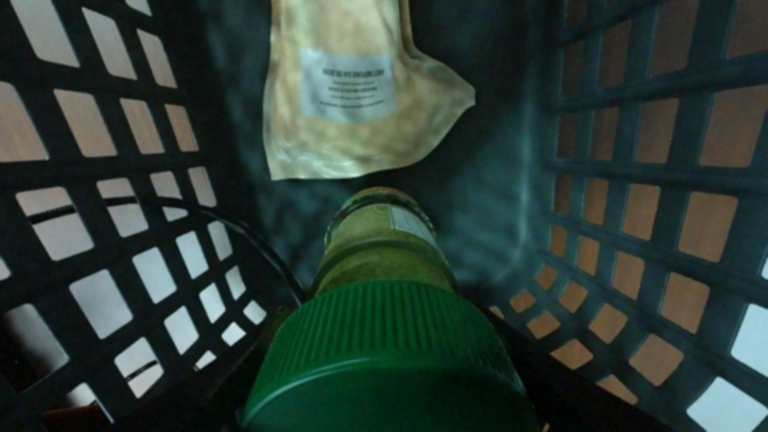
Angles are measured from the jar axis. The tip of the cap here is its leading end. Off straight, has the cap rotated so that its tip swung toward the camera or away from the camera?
Toward the camera
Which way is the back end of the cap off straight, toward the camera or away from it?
Away from the camera, by 6.2°.
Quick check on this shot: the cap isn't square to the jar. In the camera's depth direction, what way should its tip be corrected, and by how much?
Away from the camera, 6.2°
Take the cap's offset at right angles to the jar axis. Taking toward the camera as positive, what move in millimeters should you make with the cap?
-4.5 mm
